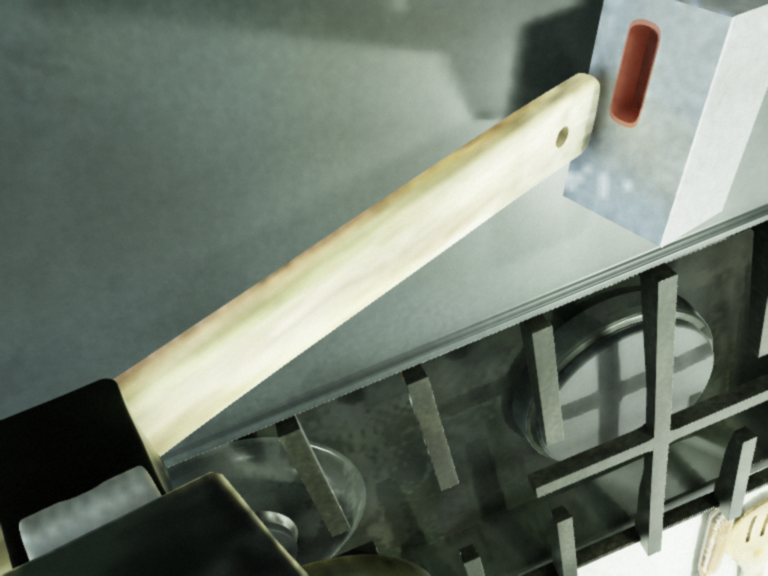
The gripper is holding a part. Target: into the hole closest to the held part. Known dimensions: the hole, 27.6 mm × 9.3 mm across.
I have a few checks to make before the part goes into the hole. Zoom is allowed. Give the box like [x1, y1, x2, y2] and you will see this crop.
[328, 0, 768, 440]
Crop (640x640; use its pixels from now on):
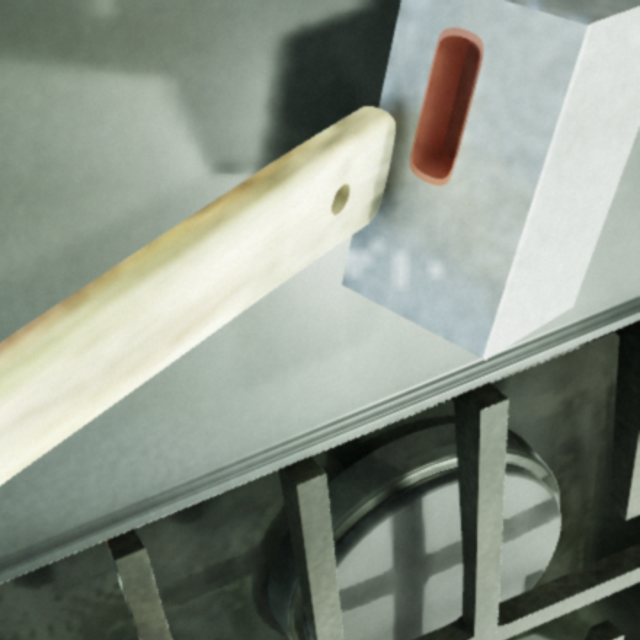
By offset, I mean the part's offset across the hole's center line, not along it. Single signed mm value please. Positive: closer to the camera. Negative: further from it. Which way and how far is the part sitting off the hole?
-17.4
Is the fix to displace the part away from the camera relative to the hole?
No
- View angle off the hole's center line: 35.6 degrees
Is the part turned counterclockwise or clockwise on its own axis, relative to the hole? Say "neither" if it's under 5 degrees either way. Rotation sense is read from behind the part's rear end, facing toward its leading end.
neither
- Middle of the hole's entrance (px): (444, 109)
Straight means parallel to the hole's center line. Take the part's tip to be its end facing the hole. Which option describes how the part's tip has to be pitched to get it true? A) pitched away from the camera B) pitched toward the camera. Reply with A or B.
B
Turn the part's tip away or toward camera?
toward
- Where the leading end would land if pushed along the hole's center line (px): (382, 156)
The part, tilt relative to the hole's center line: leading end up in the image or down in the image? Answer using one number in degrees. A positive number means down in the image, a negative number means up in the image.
-8.2
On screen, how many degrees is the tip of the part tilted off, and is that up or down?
8.2°, up
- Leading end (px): (376, 159)
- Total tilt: 10.2 degrees
